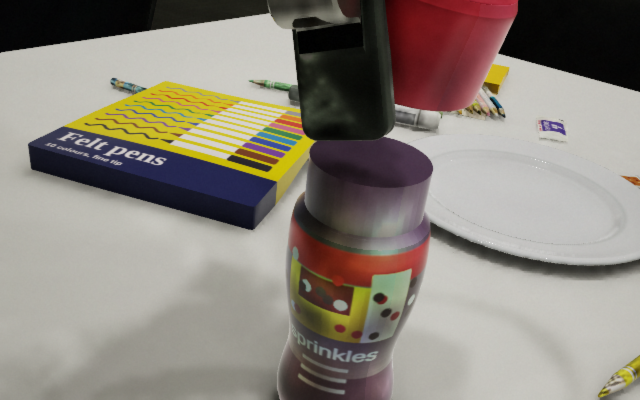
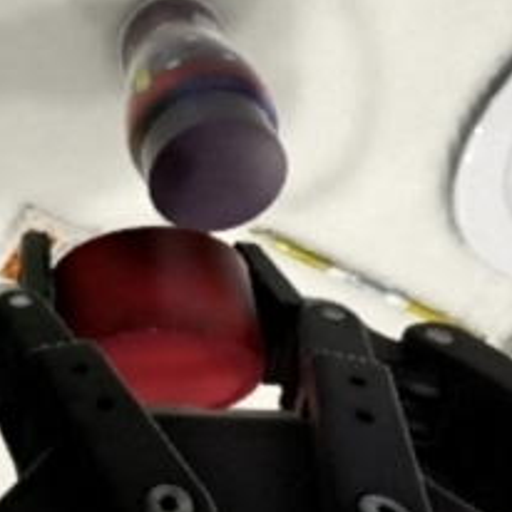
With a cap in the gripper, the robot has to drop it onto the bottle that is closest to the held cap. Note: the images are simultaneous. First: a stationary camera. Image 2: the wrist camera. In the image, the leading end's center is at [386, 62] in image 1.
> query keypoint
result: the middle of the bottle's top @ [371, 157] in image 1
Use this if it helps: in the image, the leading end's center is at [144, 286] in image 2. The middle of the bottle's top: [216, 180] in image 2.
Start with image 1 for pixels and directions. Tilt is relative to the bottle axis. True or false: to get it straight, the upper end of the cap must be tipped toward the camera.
False
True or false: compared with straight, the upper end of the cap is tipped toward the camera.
True
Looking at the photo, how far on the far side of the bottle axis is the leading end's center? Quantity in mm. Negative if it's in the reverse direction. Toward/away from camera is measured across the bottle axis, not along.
-27
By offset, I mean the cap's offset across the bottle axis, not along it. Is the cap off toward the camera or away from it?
toward
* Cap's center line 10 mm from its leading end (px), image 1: [400, 27]
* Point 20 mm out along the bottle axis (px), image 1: [380, 100]
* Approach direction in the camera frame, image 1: [-0.11, 0.88, 0.47]
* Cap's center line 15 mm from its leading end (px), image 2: [148, 337]
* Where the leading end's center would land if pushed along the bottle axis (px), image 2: [130, 199]
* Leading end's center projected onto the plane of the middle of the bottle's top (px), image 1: [365, 193]
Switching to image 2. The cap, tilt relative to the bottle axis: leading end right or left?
Right
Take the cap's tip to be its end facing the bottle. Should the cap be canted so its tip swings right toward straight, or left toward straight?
Left
